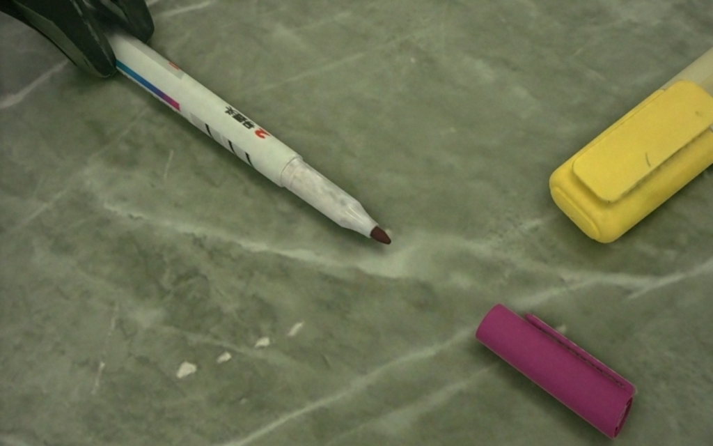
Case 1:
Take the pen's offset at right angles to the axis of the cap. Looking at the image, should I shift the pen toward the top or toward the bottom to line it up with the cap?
Shift it toward the bottom of the image.

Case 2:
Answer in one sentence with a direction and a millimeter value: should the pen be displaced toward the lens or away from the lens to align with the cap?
It should be displaced 1.8 mm toward the lens.

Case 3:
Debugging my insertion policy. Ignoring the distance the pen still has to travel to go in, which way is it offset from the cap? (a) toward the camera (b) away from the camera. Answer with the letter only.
b

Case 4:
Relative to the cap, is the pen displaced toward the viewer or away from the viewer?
Away from the viewer
